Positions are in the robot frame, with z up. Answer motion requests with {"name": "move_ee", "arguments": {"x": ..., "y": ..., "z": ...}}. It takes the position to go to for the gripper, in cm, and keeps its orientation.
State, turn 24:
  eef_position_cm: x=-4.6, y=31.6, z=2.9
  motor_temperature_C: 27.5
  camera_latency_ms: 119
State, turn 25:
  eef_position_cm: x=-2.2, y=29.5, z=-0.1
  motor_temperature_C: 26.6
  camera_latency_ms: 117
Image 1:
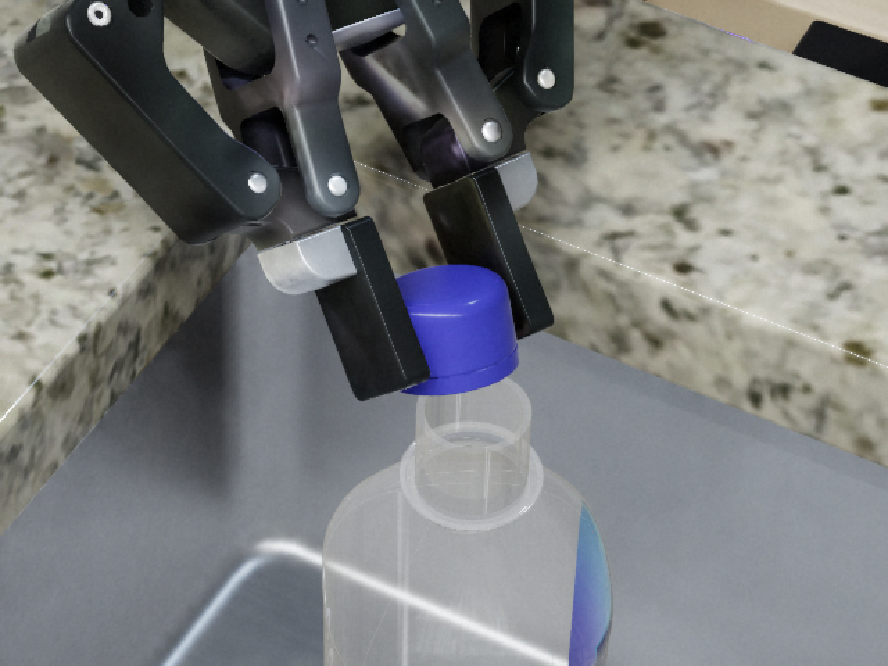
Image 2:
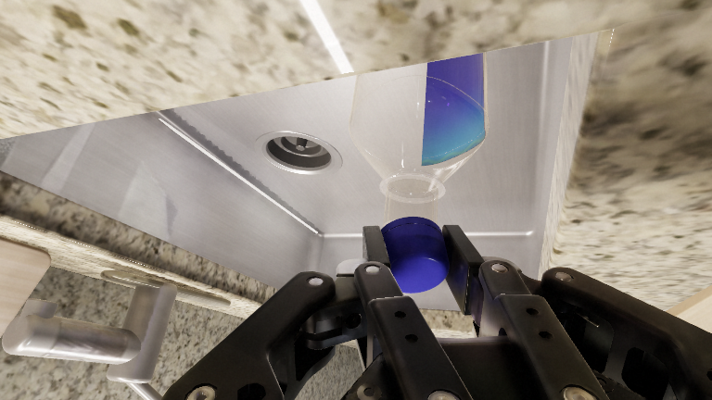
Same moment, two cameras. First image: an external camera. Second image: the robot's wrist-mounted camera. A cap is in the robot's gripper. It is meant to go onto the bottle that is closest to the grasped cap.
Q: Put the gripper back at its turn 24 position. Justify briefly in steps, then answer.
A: Now at x=-2.2, y=29.5, z=-0.1
Move by x=-2.4, y=2.1, z=3.0
x: -2.2 - 2.4 = -4.6
y: 29.5 + 2.1 = 31.6
z: -0.1 + 3.0 = 2.9
Answer: {"name": "move_ee", "arguments": {"x": -4.6, "y": 31.6, "z": 2.9}}
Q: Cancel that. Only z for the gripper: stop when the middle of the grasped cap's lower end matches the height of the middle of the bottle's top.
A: {"name": "move_ee", "arguments": {"x": -2.2, "y": 29.5, "z": -0.9}}
